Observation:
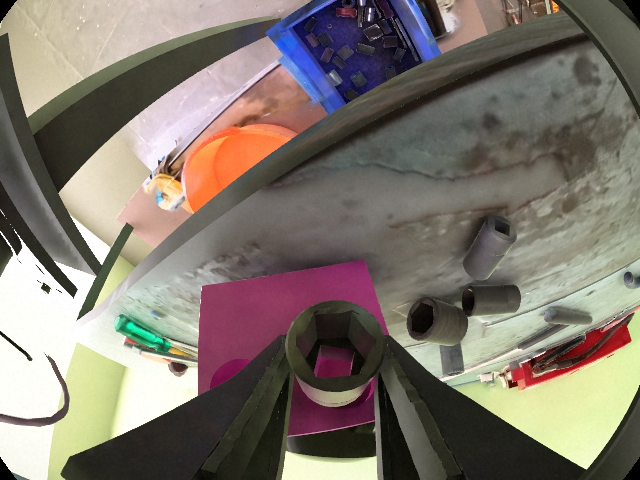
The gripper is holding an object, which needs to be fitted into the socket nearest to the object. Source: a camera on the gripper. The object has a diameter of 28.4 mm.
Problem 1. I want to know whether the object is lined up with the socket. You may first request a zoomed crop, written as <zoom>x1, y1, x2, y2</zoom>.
<zoom>240, 310, 410, 480</zoom>
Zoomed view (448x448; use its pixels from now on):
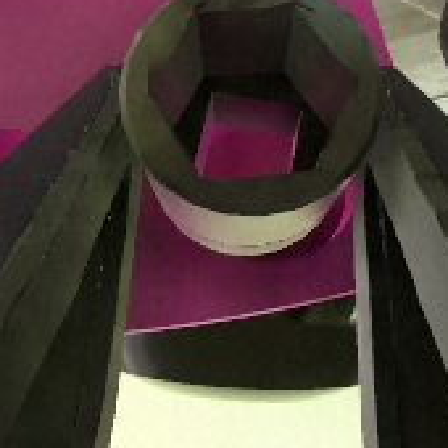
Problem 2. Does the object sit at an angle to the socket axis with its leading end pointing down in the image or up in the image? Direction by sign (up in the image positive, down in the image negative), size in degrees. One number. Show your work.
Leading end at (246, 167)
30 mm back along its center line: (250, 108)
If it were straight, that would be at (245, 115)
The difference has a component of 7.1 px up in the image
At about 8.08 px/mm, that's 7.1 / 8.08 = 0.9 mm
Its back end leans asin(0.9 / 30) = 2° that way, so its leading end points down in the image
Final answer: -2
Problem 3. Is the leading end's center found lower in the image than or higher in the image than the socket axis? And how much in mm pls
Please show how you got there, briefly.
Leading end at (246, 167), socket at (271, 173)
Gap along the axis ≈ 12.5 mm
Pushed straight in, it lands at (246, 181)
Its miss has a component of 7.8 px down in the image
Scale that way ≈ 5.52 px/mm
Offset = 7.8 / 5.52 = 1.4 mm
Final answer: 1.4 mm lower
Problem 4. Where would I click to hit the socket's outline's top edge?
(268, 89)
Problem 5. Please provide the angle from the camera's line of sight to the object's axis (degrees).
14
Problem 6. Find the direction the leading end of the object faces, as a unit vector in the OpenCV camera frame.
[0.03, 0.67, 0.74]
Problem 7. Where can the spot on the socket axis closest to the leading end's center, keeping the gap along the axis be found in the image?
(273, 157)
